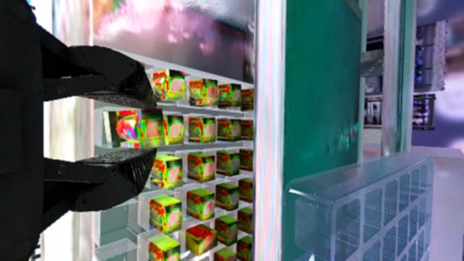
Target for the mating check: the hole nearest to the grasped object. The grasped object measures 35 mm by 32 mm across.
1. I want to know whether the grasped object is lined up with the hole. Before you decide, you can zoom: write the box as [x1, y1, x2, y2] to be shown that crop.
[70, 70, 170, 170]
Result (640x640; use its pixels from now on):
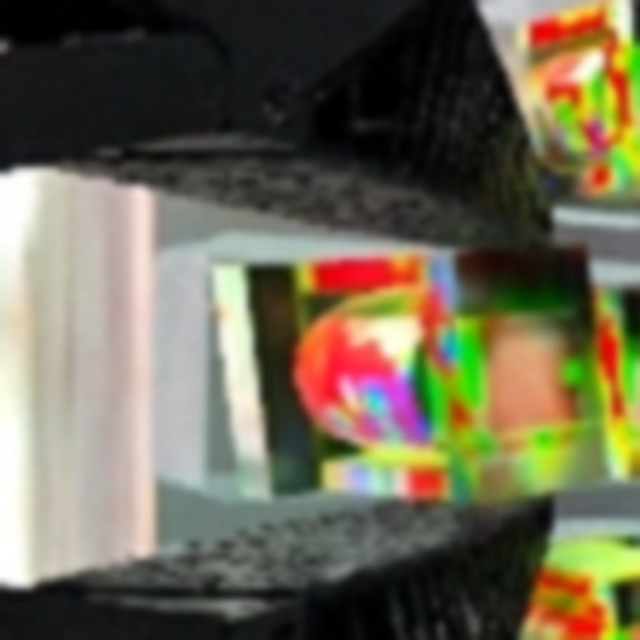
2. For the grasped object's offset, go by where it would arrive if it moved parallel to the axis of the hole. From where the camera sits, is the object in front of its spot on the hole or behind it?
in front
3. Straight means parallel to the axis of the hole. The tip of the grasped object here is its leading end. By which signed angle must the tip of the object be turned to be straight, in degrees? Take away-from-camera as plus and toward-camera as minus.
+6°
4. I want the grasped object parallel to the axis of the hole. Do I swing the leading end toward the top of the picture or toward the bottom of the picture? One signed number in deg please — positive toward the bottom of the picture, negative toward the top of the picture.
-1
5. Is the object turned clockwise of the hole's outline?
No.
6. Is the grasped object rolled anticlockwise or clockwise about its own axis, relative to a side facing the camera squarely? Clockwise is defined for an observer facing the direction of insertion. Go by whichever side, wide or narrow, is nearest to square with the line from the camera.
anticlockwise
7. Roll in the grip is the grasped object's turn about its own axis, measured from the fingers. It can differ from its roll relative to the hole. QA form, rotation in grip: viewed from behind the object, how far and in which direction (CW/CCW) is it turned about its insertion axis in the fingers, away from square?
7° CCW
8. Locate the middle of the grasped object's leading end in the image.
(332, 367)
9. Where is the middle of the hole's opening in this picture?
(348, 370)
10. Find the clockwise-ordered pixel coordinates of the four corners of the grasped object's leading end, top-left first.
(214, 289), (418, 275), (437, 436), (237, 469)
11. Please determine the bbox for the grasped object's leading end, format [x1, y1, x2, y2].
[214, 275, 437, 469]
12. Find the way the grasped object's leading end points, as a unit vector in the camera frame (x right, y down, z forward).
[-0.80, -0.02, 0.60]
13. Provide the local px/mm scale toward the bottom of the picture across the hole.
6.4
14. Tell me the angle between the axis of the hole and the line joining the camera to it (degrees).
21°
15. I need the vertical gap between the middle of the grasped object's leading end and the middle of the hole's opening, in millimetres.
6 mm
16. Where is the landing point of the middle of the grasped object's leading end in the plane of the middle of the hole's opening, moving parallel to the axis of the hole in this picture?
(318, 366)
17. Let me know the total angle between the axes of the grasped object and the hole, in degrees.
6°
